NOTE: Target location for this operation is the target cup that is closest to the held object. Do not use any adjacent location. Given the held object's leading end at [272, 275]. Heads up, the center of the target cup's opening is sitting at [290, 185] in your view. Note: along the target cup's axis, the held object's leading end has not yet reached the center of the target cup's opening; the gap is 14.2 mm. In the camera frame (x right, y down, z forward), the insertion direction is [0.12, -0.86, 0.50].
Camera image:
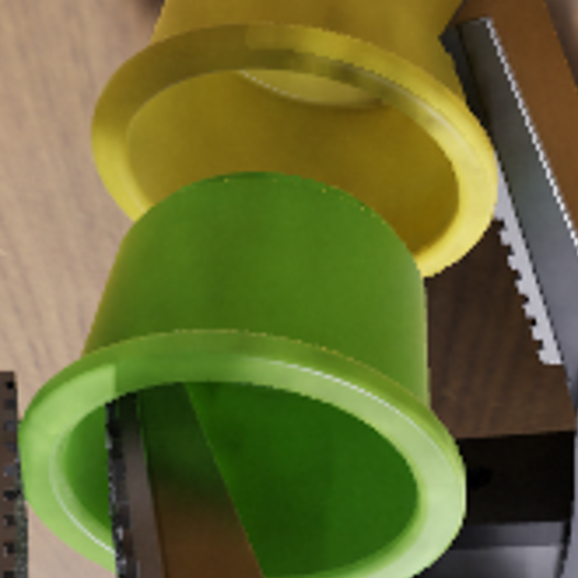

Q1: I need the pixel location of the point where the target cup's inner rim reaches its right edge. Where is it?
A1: [455, 216]
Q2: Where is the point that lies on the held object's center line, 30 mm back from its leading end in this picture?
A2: [243, 466]
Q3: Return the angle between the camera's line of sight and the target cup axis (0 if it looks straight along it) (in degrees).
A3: 54.5 deg
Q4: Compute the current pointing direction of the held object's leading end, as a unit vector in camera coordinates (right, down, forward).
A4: [0.07, -0.75, 0.66]
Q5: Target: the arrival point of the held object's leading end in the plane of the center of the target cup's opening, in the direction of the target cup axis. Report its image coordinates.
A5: [288, 186]
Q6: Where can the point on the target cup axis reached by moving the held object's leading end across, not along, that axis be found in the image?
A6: [274, 274]
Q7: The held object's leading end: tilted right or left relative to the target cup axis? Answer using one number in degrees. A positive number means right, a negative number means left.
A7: -1.2
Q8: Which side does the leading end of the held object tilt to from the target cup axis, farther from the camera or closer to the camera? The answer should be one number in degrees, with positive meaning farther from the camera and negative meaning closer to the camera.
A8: 11.4
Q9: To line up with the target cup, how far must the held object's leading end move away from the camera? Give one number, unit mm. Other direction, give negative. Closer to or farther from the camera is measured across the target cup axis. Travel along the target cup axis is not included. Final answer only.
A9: -0.4
